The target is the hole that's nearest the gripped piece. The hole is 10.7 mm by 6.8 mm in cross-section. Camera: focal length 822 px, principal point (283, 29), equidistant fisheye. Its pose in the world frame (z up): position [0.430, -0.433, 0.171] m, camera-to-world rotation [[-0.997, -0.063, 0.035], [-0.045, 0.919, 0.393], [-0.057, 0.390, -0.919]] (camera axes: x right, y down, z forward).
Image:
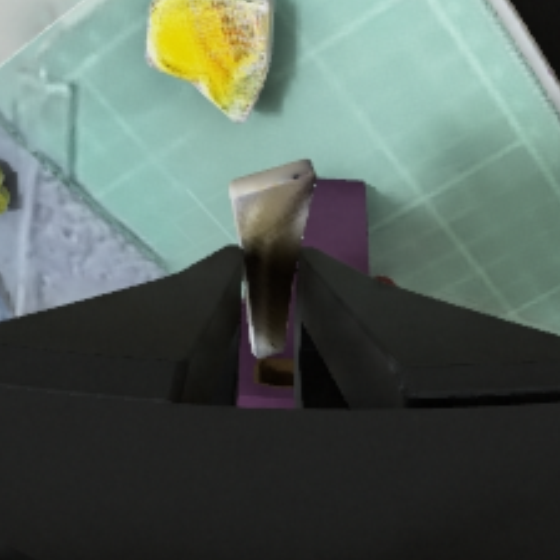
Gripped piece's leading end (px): (267, 348)
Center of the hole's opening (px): (286, 373)
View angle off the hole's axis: 43.0 deg
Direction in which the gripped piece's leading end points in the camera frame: [-0.04, 0.86, 0.50]
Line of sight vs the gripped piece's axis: 37.5 deg
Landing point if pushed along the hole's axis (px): (266, 365)
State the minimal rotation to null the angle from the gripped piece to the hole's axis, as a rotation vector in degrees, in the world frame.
[7, 0, 0]
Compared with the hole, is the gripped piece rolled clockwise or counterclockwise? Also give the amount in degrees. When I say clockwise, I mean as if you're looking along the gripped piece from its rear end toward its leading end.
17.5 deg counterclockwise
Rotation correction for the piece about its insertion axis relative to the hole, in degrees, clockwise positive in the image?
+17.5
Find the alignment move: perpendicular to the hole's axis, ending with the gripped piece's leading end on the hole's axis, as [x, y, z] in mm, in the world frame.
[-3.8, 0.0, 1.6]
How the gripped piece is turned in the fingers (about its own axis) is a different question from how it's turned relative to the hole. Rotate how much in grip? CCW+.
-13.9°
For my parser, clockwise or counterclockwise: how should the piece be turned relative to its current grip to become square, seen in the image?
clockwise
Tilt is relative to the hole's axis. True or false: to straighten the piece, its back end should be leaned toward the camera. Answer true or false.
false
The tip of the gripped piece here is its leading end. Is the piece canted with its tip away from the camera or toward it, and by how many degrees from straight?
Tip away from the camera, 7.1°
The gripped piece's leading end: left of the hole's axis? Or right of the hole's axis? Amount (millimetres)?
3.8 mm left
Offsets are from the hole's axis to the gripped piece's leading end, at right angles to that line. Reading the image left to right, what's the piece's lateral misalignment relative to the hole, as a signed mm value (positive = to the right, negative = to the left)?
-3.8 mm
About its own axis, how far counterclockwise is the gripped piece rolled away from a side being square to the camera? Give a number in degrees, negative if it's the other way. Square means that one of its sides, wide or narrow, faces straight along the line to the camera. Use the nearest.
14.9
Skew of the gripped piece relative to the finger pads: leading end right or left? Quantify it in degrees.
1.1 deg right
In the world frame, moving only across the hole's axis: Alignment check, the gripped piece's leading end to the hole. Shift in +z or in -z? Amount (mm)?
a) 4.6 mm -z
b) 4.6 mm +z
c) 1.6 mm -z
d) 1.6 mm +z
d
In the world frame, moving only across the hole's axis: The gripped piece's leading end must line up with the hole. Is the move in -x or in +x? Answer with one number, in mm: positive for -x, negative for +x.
3.8
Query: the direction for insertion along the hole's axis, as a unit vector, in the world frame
[0.00, 1.00, 0.00]
